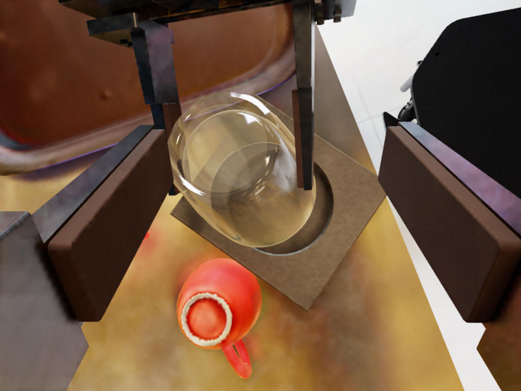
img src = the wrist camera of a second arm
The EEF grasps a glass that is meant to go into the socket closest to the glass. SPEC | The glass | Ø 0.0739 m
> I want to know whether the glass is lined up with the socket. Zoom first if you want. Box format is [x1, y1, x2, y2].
[140, 40, 390, 290]
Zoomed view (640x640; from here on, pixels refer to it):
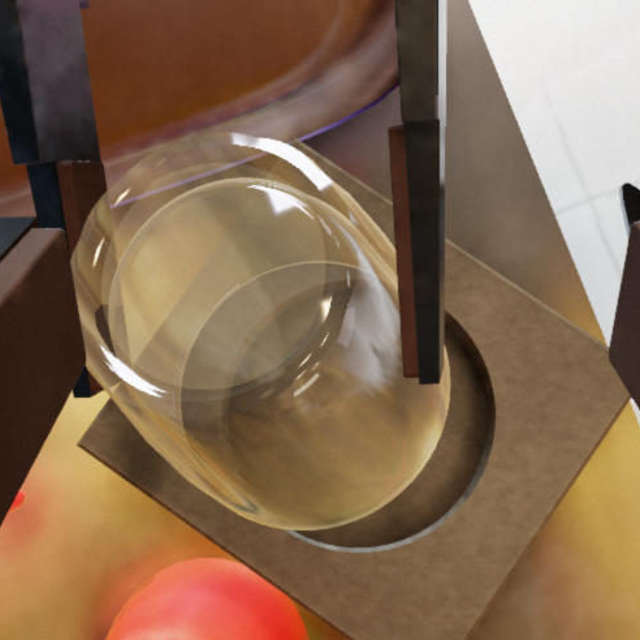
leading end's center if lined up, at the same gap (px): (359,411)

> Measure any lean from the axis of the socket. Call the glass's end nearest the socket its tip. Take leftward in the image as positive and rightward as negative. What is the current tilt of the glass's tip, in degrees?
-11°

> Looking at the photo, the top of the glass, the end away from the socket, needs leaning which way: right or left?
right
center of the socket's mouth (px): (358,414)
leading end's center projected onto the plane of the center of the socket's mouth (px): (309,392)

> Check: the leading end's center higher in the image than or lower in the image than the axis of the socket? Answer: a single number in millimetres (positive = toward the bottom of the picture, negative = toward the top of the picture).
-6.0
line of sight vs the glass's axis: 20°
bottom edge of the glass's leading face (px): (302,530)

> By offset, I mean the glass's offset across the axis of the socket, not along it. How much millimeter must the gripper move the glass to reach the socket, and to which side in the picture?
13.4 mm to the right

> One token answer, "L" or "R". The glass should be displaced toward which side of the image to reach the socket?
R

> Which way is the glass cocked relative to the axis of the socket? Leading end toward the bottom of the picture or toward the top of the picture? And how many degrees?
down, 10°
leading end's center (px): (307,388)

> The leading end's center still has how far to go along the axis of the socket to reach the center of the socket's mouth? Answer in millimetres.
Unclear from nearly end-on: roughly 3 to 27 mm. A side view would settle it.
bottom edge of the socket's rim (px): (358,552)
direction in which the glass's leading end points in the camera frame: [0.22, 0.25, 0.94]
